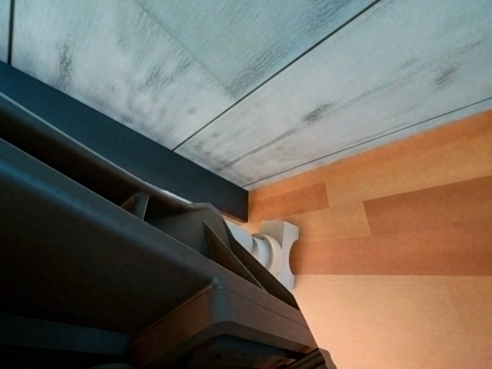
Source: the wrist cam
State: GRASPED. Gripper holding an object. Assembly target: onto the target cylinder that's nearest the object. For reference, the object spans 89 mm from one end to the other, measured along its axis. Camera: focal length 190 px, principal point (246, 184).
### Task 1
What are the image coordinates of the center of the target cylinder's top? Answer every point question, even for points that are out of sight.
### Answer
(245, 253)

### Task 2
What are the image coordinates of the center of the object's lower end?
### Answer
(237, 244)

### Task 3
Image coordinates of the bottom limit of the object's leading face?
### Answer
(234, 261)

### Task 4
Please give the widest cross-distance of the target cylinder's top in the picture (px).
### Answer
36 px

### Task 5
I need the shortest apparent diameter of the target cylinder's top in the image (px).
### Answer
25 px

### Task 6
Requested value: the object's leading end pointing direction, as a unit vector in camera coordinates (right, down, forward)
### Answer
[0.43, 0.40, 0.81]

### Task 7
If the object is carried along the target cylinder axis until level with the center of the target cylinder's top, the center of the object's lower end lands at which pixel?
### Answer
(241, 245)

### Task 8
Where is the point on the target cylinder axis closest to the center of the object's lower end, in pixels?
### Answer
(241, 252)

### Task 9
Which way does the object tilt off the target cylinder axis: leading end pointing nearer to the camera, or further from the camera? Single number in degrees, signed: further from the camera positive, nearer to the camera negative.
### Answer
15

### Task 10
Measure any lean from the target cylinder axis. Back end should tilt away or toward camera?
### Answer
away

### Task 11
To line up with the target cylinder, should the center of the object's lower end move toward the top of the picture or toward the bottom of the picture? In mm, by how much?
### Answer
Down, 6 mm

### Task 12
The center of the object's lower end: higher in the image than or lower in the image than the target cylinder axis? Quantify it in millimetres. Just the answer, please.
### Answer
Higher, 6 mm

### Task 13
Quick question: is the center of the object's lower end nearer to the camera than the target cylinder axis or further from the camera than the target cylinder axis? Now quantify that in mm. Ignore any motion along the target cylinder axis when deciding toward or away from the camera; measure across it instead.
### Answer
Further, 6 mm
